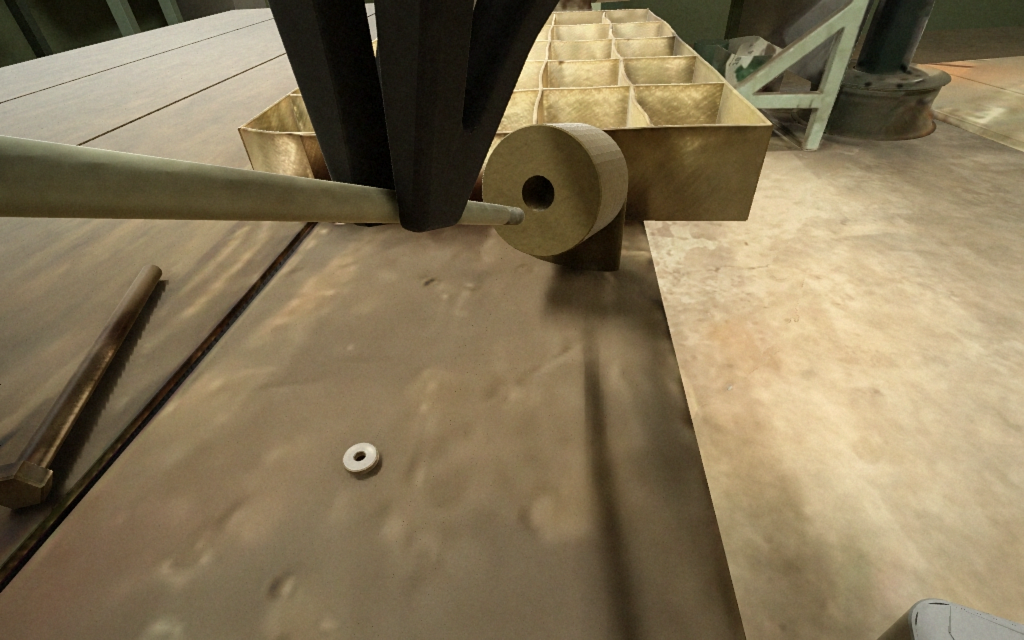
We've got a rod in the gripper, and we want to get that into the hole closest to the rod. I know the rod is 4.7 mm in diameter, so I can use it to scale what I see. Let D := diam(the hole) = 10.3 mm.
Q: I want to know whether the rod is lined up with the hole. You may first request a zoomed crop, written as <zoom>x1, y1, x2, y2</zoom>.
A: <zoom>460, 140, 580, 260</zoom>
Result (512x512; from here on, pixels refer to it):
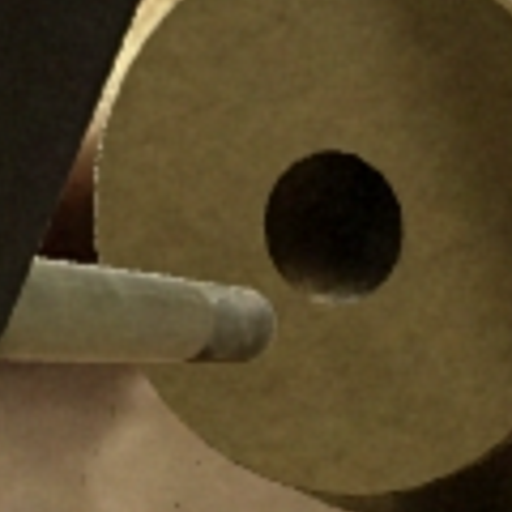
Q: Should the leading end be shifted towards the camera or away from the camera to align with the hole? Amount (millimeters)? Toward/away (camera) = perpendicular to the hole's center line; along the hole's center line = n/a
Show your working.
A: Leading end at [250, 326], hole at [332, 228]
Gap along the axis ≈ 13.0 mm
Pushed straight in, it lands at [328, 295]
Its miss has a component of 24.6 px away from the camera
Scale that way ≈ 13.43 px/mm
Offset = 24.6 / 13.43 = 1.8 mm
Final answer: towards, 1.8 mm
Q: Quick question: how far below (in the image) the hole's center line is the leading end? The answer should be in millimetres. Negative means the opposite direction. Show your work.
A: Leading end at [250, 326], hole at [332, 228]
Gap along the axis ≈ 13.0 mm
Pushed straight in, it lands at [328, 295]
Its miss has a component of 61.3 px down in the image
Scale that way ≈ 14.91 px/mm
Offset = 61.3 / 14.91 = 4.1 mm
Final answer: 4.1
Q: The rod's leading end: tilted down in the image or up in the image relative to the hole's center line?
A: down
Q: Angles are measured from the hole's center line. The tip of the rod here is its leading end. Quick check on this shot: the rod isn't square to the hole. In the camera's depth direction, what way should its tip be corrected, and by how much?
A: Toward the camera, 12°
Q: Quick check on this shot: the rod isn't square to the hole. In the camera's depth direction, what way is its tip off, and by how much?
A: Away from the camera, 12°
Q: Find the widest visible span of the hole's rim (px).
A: 155 px
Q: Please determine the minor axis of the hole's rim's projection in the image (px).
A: 138 px
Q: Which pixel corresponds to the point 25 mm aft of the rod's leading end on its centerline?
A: [121, 316]
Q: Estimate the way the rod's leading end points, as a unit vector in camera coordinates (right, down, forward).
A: [0.28, -0.18, 0.94]
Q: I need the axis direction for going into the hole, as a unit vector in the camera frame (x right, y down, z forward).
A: [0.43, -0.34, 0.84]
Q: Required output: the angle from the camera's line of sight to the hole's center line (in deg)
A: 24°
